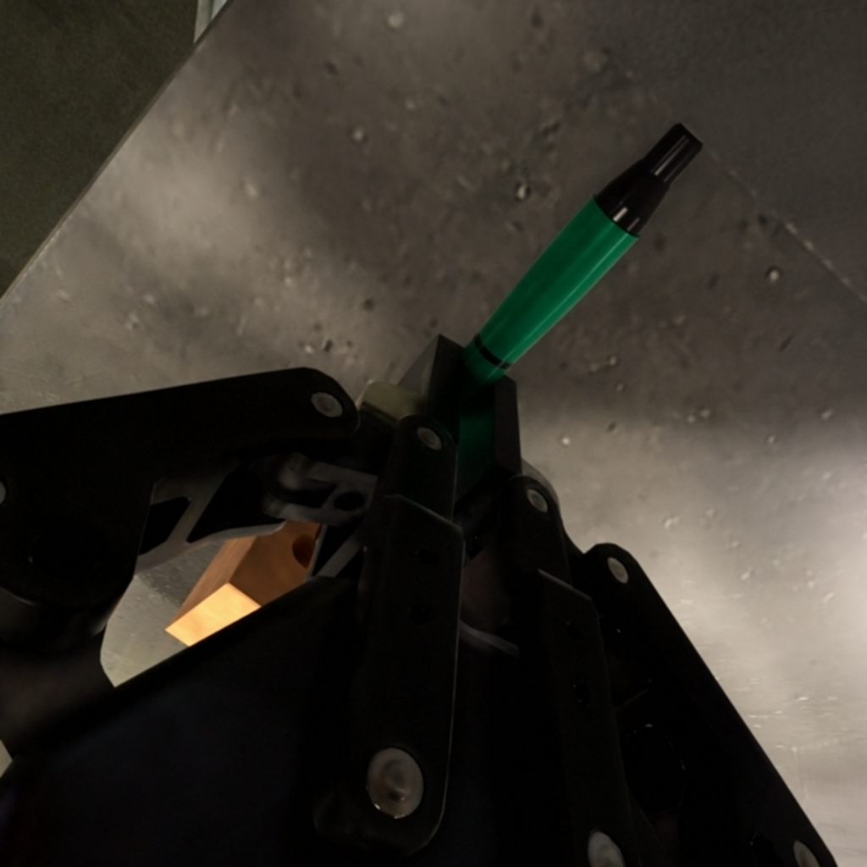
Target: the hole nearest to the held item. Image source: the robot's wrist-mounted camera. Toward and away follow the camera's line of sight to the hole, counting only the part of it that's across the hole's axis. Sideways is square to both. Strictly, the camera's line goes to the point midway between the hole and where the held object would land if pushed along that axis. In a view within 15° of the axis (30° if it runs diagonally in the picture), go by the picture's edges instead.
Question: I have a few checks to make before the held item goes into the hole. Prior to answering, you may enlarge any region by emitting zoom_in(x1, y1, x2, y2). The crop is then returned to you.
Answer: zoom_in(260, 500, 360, 600)
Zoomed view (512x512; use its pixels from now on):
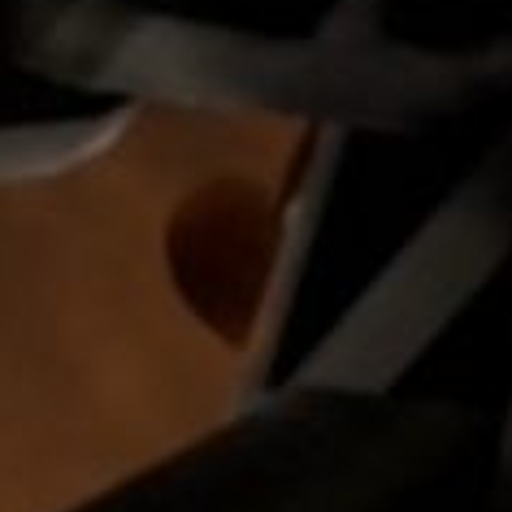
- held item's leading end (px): (295, 218)
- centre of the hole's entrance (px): (244, 263)
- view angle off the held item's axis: 40°
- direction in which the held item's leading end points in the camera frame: [-0.55, 0.59, 0.59]
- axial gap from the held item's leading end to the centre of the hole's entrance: 2.5 mm
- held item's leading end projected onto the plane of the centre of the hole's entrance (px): (271, 235)

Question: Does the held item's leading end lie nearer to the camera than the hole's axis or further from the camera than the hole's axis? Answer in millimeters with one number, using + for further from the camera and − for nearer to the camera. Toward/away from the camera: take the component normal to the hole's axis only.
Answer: 2.9

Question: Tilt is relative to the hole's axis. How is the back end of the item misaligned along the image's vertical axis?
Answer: Tilted up

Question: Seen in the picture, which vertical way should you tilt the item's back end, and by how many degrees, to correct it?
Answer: Down, 8°

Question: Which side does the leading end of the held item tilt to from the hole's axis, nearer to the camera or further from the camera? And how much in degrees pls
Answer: further, 2°
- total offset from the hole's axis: 2.9 mm
